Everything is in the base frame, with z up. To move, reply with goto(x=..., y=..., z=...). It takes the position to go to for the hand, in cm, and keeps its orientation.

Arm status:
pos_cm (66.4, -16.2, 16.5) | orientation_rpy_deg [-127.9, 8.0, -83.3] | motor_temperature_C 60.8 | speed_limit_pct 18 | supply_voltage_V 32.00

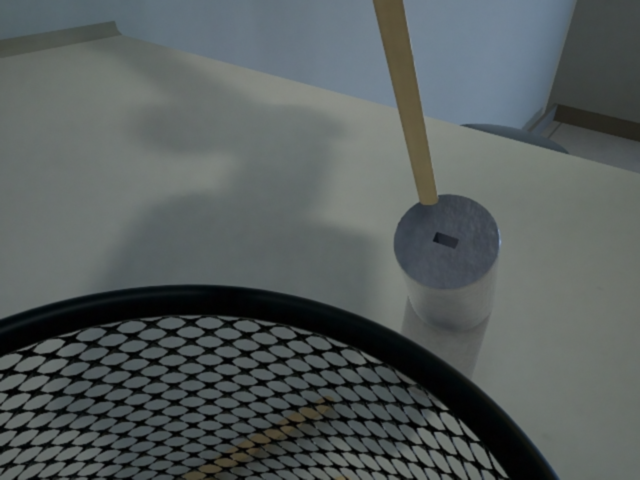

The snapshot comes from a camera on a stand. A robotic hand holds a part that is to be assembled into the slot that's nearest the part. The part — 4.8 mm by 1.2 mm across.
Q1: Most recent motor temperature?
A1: 60.8 C
